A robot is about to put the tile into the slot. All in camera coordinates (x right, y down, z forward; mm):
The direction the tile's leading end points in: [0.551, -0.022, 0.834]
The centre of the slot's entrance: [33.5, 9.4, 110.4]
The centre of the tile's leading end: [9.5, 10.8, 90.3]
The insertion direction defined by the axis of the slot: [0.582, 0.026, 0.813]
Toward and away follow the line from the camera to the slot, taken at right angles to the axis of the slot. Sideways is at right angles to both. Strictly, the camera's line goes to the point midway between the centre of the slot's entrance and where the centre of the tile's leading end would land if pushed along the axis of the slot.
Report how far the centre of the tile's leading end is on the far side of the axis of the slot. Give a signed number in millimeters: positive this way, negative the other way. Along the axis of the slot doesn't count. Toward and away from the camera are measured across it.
8.1
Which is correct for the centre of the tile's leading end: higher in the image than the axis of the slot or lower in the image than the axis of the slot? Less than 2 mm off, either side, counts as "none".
none
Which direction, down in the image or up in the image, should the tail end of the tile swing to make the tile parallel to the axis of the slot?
up
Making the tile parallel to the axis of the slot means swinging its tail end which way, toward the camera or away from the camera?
away
